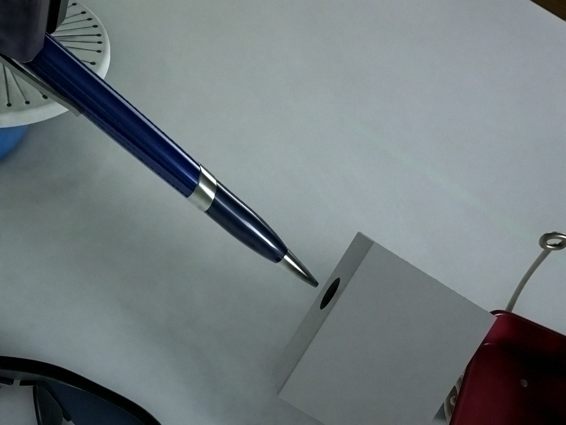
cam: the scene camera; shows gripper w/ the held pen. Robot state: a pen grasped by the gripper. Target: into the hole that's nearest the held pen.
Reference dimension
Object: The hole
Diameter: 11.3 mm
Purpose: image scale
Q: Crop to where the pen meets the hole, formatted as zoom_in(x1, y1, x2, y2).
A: zoom_in(210, 200, 360, 350)
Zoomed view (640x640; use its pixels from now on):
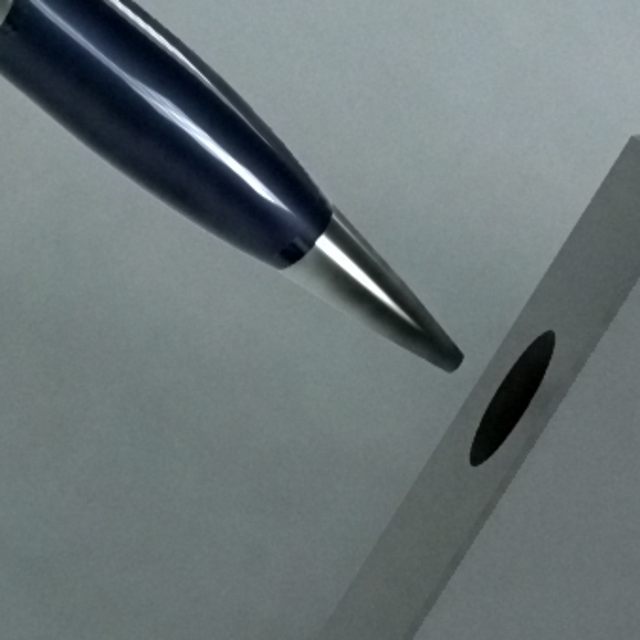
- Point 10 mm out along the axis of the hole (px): [395, 327]
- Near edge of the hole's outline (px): [527, 407]

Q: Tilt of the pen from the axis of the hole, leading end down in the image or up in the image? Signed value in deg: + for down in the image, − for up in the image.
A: 8

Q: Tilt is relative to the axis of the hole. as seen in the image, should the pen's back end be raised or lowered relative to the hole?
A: it should be lowered.

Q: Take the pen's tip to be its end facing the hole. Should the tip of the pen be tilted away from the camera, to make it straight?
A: No
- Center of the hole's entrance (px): [512, 398]
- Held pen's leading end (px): [455, 363]
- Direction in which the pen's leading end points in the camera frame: [0.71, 0.61, 0.35]

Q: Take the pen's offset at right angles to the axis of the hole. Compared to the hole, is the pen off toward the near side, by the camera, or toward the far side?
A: Toward the far side, 6.2 mm.

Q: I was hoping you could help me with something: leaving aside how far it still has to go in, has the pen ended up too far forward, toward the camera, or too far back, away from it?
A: back
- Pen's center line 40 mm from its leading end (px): [56, 30]
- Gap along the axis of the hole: 3.6 mm
